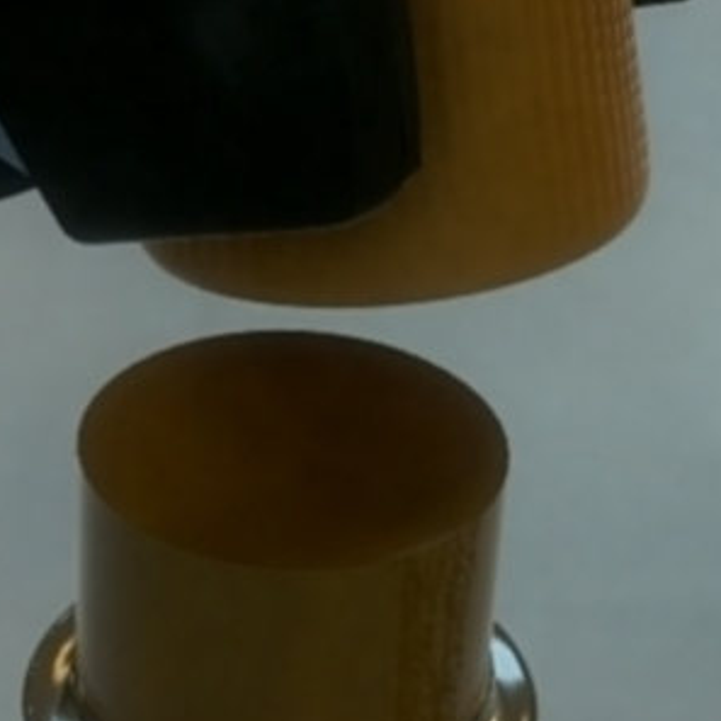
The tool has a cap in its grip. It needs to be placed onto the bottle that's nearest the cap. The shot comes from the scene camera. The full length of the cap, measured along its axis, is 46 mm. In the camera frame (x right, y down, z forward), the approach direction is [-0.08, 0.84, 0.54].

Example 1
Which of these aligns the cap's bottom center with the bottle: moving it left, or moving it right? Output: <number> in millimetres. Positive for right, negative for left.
-5

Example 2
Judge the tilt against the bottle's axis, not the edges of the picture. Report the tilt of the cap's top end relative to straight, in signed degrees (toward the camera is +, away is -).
-7°

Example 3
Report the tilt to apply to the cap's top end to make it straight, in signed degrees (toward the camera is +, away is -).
+7°

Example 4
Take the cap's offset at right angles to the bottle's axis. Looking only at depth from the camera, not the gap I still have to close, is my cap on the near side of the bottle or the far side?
It's on the far side.

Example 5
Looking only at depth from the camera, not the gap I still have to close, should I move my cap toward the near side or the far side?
Toward the near side.
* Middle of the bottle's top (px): (294, 442)
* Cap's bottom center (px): (393, 206)
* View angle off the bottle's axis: 56 deg
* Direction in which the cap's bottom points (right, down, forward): [0.07, 0.90, 0.43]
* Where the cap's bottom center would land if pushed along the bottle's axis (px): (384, 328)
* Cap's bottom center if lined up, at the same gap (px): (301, 315)
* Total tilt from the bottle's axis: 12 deg
